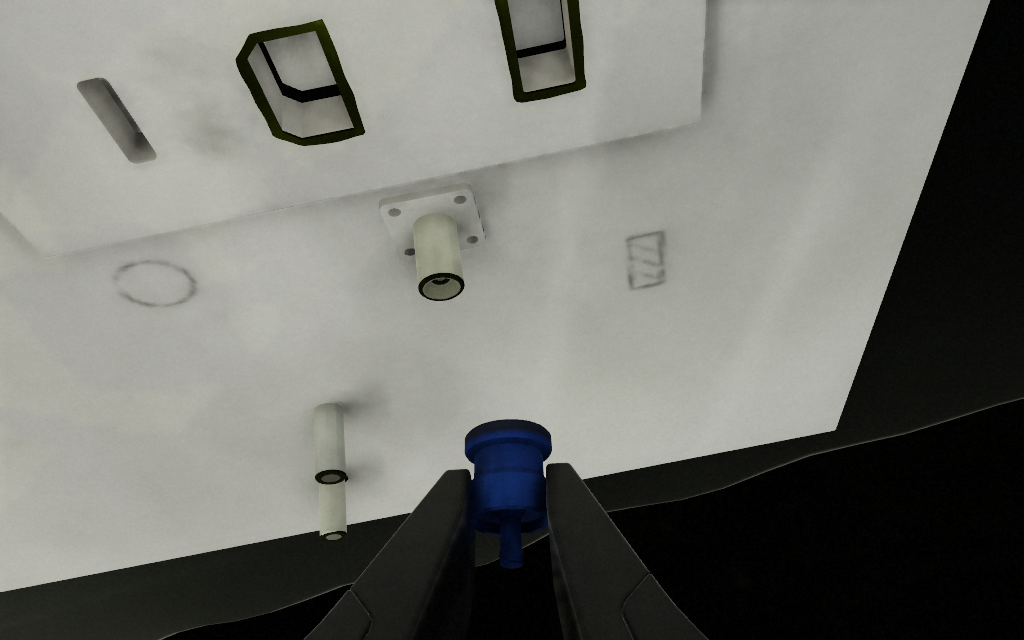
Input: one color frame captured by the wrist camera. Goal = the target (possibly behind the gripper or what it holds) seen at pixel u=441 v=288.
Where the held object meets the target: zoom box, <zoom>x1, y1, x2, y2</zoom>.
<zoom>310, 140, 810, 640</zoom>
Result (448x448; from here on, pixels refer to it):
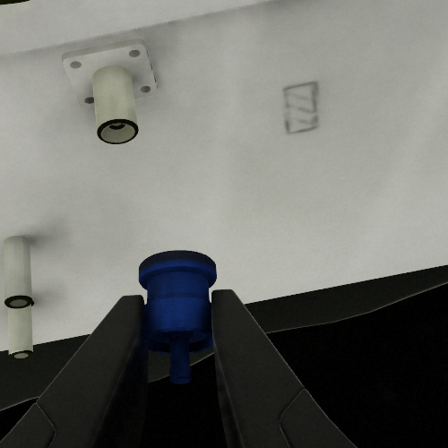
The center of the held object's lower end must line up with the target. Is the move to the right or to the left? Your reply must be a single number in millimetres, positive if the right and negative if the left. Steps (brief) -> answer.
Leading end at (177, 265), target at (118, 133)
Gap along the axis ≈ 29.8 mm
Pushed straight on, it lands at (157, 139)
Its miss has a component of 38.2 px to the right
Scale that way ≈ 4.78 px/mm
Offset = 38.2 / 4.78 = 8.0 mm
Answer: -8.0
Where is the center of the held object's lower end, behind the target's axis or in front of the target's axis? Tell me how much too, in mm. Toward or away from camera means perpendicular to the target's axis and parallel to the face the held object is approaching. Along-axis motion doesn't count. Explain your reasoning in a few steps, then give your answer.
Leading end at (177, 265), target at (118, 133)
Gap along the axis ≈ 29.8 mm
Pushed straight on, it lands at (157, 139)
Its miss has a component of 11.6 px away from the viewer
Scale that way ≈ 2.79 px/mm
Offset = 11.6 / 2.79 = 4.2 mm
Answer: 4.2 mm behind
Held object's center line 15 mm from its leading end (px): (179, 340)
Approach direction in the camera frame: [-0.14, -0.82, 0.55]
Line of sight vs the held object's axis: 65°
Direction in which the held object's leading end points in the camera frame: [-0.02, -0.84, 0.54]
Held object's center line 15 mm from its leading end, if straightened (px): (188, 339)
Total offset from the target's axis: 9.0 mm
